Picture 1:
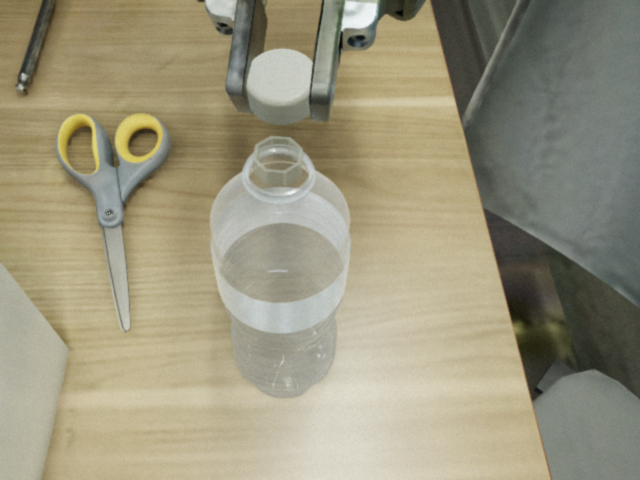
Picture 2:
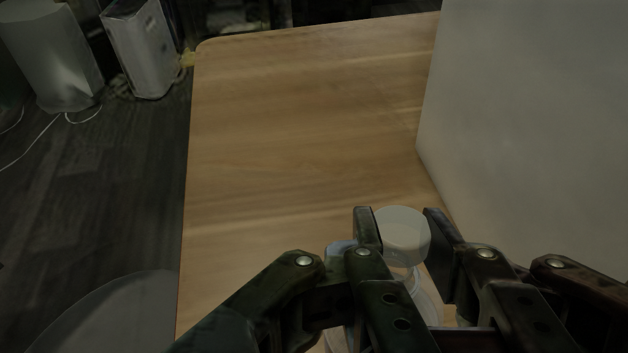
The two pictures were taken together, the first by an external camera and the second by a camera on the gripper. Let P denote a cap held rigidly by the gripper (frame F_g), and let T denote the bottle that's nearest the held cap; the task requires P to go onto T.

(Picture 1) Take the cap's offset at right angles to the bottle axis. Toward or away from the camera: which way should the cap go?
Toward the camera
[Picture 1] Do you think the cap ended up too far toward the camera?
No
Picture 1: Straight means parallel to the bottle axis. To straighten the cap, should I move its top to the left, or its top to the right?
Top to the right
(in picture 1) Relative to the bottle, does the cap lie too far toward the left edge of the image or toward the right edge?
It lies too far toward the right edge.
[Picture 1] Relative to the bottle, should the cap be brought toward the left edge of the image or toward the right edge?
It should be brought toward the left edge.
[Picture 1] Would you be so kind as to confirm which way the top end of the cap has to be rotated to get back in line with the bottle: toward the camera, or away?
Away
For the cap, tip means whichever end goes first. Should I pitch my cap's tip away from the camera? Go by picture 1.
No.
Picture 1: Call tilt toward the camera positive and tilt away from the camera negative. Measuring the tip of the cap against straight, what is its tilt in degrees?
-8°
